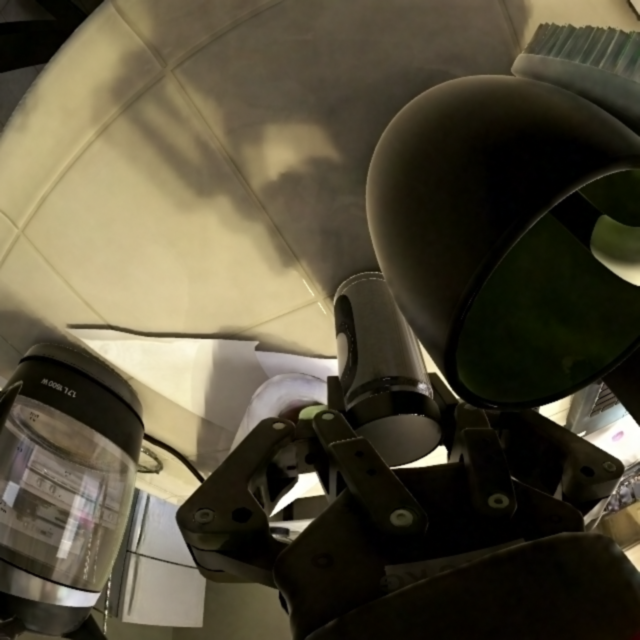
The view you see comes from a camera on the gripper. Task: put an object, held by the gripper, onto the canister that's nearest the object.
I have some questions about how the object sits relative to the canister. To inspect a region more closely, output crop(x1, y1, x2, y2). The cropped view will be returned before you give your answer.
crop(320, 350, 460, 490)
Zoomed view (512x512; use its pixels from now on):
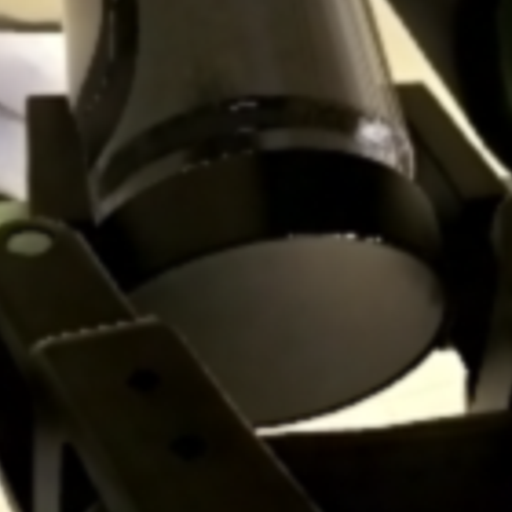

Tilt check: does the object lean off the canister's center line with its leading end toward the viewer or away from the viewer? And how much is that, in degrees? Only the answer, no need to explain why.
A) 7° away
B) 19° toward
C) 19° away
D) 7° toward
A

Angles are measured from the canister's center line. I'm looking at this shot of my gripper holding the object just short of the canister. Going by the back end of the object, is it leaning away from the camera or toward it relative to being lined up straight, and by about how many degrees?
Toward the camera, 7°
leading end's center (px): (257,265)
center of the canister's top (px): (250,217)
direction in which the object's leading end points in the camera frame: [0.00, -0.60, 0.80]
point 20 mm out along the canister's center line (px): (273,361)
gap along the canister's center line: 6.9 mm
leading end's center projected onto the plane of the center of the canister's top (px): (249,217)
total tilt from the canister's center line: 7°
